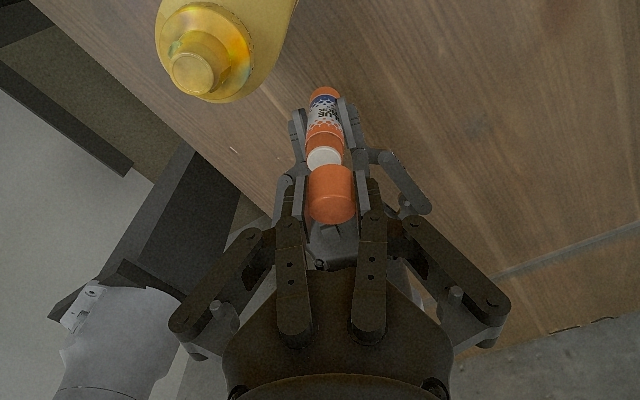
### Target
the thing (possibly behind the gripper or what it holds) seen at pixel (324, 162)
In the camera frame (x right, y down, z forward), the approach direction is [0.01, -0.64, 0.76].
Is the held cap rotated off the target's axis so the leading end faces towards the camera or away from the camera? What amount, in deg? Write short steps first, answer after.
Leading end at [331, 179]
20 mm back along its center line: [332, 205]
If it were straight, that would be at [331, 200]
The difference has a component of 5.0 px away from the camera
At about 1.33 px/mm, that's 5.0 / 1.33 = 3.8 mm
Its rear end leans asin(3.8 / 20) = 11° that way, so its leading end points towards the camera
So: Towards, 11 degrees

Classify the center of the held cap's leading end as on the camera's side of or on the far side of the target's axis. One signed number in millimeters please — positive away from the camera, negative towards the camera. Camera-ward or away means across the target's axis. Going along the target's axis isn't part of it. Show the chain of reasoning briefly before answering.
Leading end at [331, 179], target at [324, 162]
Gap along the axis ≈ 21.4 mm
Pushed straight on, it lands at [330, 160]
Its miss has a component of 2.8 px towards the camera
Scale that way ≈ 1.27 px/mm
Offset = 2.8 / 1.27 = 2.2 mm
So: -2.2

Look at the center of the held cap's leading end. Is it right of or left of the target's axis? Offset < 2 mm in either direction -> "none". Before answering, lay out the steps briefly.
Leading end at [331, 179], target at [324, 162]
Gap along the axis ≈ 21.4 mm
Pushed straight on, it lands at [330, 160]
Its miss has a component of 6.3 px right
Scale that way ≈ 1.51 px/mm
Offset = 6.3 / 1.51 = 4.2 mm
So: Right
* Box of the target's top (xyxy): [307, 148, 341, 176]
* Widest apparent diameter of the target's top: 34 px
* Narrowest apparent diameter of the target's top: 28 px
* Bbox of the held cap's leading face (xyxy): [308, 163, 353, 194]
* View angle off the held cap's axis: 48 degrees
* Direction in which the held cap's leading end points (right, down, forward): [0.00, -0.78, 0.63]
